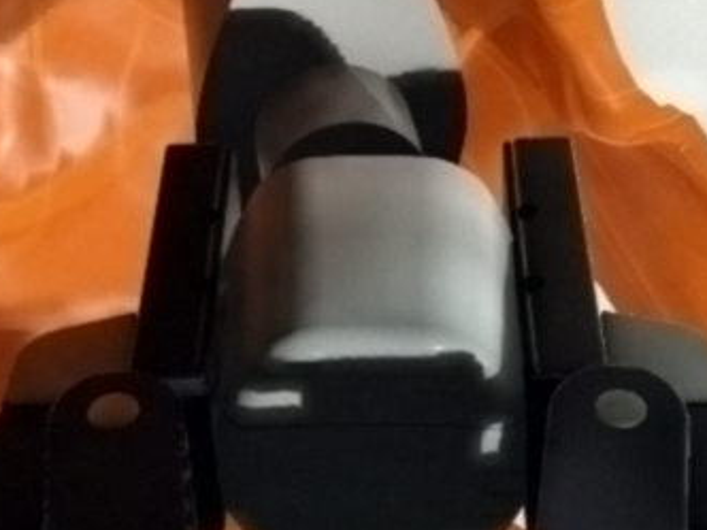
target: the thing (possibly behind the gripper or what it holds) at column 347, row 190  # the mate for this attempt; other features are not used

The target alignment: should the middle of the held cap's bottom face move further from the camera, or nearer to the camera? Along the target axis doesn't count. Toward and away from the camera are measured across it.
nearer
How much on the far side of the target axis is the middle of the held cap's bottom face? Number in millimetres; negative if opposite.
2.6
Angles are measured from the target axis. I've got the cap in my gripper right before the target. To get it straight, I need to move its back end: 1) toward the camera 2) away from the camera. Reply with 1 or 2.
1
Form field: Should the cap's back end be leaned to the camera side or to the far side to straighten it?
The back end should be leaned 12.5° to the camera side.
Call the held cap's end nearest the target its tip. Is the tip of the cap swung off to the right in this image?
Yes.
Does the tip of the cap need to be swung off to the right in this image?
No.
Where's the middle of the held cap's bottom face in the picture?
(372, 295)
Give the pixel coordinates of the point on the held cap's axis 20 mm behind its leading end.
(373, 471)
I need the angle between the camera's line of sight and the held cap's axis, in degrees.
54.6°
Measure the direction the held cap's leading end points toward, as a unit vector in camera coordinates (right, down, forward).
[0.02, -0.71, 0.70]
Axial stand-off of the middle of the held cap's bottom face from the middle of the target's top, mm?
14.6 mm
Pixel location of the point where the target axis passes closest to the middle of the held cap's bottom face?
(369, 276)
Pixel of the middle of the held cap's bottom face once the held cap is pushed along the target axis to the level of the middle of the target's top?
(350, 209)
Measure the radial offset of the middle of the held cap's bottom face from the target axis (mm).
2.7 mm
